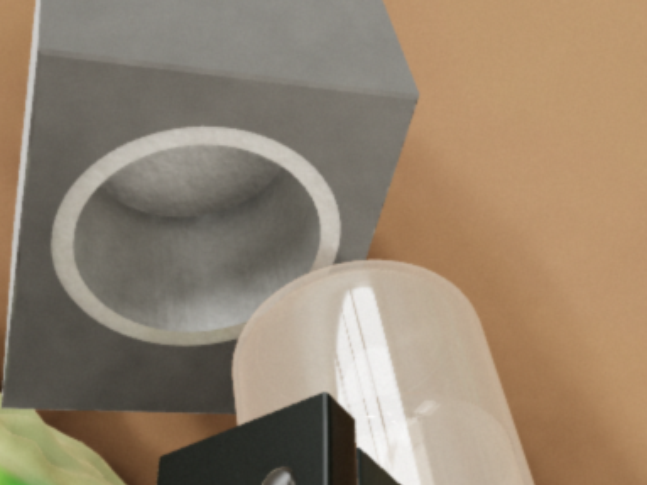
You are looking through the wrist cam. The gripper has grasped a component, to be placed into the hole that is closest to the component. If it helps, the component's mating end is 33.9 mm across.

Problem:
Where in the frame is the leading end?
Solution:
(355, 340)

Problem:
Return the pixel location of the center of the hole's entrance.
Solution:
(200, 244)

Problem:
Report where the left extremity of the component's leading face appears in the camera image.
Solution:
(238, 361)

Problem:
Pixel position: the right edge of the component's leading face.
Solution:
(469, 319)

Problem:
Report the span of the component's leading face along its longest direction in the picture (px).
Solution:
235 px

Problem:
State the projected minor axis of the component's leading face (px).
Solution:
160 px

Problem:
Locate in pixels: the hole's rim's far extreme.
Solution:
(219, 329)

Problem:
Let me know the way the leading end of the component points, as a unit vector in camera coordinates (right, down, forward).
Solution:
[-0.19, -0.64, 0.74]

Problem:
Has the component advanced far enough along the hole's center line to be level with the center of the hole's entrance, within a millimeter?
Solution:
no

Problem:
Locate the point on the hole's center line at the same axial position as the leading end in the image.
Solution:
(217, 392)

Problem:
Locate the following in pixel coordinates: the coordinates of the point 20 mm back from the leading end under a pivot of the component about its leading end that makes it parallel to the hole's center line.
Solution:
(383, 454)

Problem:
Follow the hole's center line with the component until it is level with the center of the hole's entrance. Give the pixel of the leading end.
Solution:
(320, 198)

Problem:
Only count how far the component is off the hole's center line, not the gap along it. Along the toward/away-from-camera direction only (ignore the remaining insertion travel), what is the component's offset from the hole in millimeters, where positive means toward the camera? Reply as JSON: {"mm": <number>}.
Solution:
{"mm": 5.0}

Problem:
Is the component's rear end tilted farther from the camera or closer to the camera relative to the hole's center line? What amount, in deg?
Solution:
farther, 1 deg

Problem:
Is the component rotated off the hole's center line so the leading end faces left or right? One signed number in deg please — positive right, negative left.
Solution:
1

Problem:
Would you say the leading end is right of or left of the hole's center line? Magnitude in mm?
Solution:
right, 19.6 mm

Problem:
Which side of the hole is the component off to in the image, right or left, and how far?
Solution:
Right, 19.6 mm
